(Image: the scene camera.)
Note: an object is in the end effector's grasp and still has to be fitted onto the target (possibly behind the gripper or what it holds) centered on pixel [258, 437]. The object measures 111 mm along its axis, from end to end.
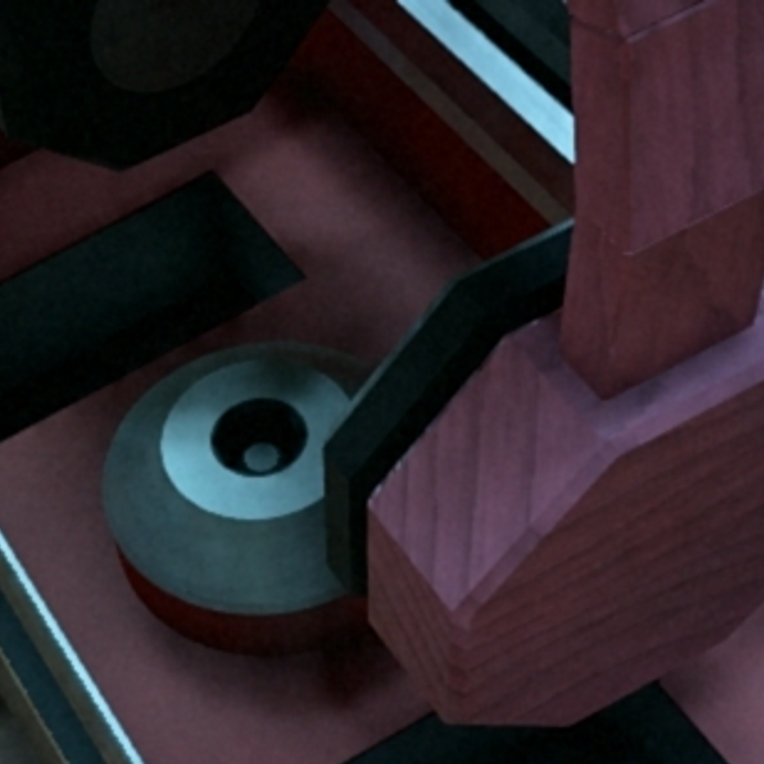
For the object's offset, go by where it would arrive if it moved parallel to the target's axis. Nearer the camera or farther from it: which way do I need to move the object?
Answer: Nearer the camera.

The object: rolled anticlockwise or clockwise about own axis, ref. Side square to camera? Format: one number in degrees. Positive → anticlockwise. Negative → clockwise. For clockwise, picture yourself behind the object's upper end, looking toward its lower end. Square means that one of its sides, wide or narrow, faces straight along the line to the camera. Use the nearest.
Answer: +31

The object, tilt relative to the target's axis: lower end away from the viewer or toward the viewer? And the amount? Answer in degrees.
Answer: 0°

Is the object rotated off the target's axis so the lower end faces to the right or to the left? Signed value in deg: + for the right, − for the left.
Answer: -3

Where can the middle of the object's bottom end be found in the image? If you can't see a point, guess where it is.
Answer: [335, 320]

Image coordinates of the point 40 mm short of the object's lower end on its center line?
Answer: [328, 41]

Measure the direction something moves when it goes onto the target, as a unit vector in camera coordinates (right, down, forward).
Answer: [0.20, 0.58, 0.79]

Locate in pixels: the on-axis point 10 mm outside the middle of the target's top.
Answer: [248, 382]

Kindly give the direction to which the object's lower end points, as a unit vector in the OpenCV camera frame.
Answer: [0.14, 0.59, 0.79]

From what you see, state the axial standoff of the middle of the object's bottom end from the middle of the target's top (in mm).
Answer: 7.7 mm

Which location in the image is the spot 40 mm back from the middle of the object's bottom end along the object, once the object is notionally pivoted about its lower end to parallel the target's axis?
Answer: [302, 47]

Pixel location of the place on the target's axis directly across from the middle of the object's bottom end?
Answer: [250, 395]

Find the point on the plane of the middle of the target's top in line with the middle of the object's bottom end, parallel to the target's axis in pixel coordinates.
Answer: [341, 363]

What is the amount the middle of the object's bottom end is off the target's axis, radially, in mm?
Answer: 13.5 mm
